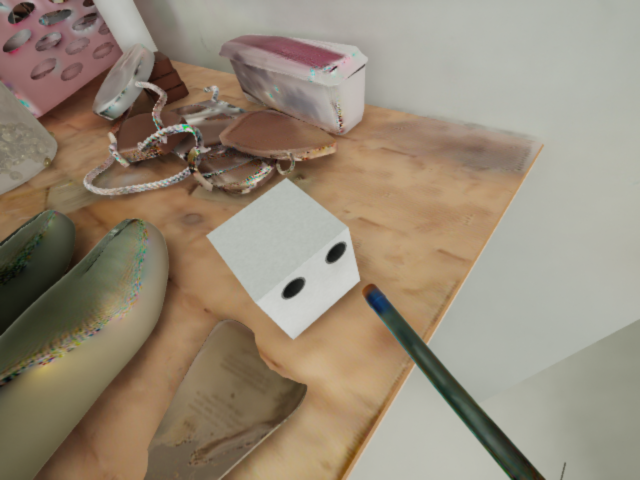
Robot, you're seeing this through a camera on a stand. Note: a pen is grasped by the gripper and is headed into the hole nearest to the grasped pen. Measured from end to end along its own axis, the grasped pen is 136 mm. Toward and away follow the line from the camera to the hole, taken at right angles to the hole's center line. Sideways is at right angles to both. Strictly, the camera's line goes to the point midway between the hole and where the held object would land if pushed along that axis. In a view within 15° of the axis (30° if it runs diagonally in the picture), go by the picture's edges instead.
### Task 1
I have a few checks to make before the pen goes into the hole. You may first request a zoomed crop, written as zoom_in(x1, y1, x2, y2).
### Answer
zoom_in(310, 220, 430, 340)
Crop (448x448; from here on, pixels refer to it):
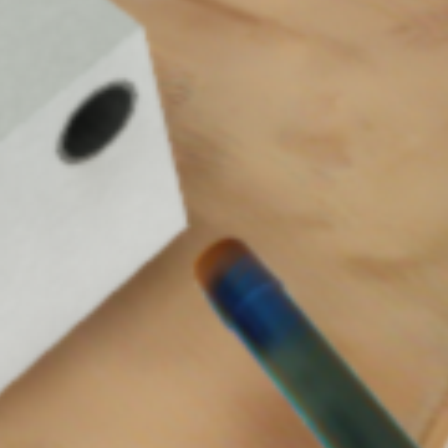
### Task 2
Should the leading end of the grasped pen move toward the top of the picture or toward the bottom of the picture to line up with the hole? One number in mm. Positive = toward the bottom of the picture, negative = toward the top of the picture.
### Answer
-2.5
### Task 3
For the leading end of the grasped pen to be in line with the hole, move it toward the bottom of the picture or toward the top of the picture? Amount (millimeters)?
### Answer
Up, 2.5 mm
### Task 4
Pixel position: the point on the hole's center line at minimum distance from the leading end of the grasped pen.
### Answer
(211, 225)
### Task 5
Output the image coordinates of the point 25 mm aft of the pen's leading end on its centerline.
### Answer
(343, 412)
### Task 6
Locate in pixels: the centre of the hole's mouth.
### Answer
(97, 122)
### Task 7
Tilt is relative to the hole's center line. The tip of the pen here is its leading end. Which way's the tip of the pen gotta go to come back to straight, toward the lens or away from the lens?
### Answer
Toward
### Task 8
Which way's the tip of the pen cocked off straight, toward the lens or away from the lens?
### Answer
Away
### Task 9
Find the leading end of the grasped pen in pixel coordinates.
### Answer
(212, 253)
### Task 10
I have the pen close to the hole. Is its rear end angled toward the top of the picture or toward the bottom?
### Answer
Bottom
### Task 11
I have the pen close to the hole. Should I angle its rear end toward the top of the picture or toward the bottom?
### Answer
Top
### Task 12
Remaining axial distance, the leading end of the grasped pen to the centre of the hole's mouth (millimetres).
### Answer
21.4 mm
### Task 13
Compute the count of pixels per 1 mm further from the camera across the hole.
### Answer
3.7
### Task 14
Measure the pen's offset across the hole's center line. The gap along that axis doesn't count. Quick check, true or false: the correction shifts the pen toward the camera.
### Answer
True
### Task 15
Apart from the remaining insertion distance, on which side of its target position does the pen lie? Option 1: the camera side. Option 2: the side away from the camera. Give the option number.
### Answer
2
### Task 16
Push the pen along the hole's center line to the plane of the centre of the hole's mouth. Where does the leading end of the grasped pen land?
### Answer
(102, 152)
